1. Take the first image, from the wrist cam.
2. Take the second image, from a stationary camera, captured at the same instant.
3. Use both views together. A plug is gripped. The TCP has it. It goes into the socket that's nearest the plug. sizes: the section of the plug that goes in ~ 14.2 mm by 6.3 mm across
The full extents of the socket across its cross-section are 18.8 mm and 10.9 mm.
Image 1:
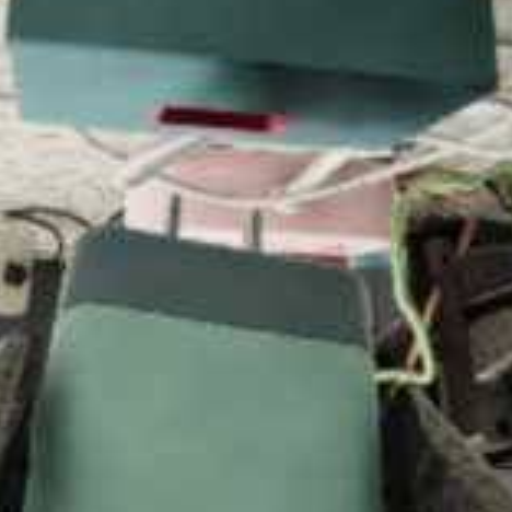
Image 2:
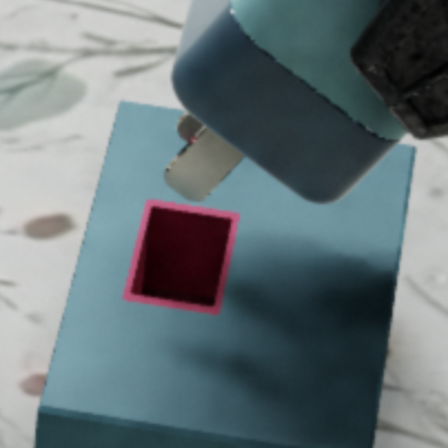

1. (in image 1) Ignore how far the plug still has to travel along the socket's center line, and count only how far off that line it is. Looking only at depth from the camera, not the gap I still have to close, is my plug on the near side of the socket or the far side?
It's on the far side.

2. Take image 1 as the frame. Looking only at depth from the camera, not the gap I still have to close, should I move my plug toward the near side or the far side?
Toward the near side.

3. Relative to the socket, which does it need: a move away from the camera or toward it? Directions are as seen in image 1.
toward

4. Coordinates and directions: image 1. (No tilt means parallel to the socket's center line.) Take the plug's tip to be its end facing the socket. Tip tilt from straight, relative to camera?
32° away from the camera.

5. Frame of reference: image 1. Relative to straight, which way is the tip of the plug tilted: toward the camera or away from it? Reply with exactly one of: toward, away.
away

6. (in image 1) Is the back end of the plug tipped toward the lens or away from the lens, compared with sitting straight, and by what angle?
Toward the lens, 32°

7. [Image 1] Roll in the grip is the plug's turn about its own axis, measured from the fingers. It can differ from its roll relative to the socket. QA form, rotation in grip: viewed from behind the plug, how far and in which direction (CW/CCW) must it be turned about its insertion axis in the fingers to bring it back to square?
3° CCW

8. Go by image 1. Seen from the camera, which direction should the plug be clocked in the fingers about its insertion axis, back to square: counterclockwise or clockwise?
counterclockwise
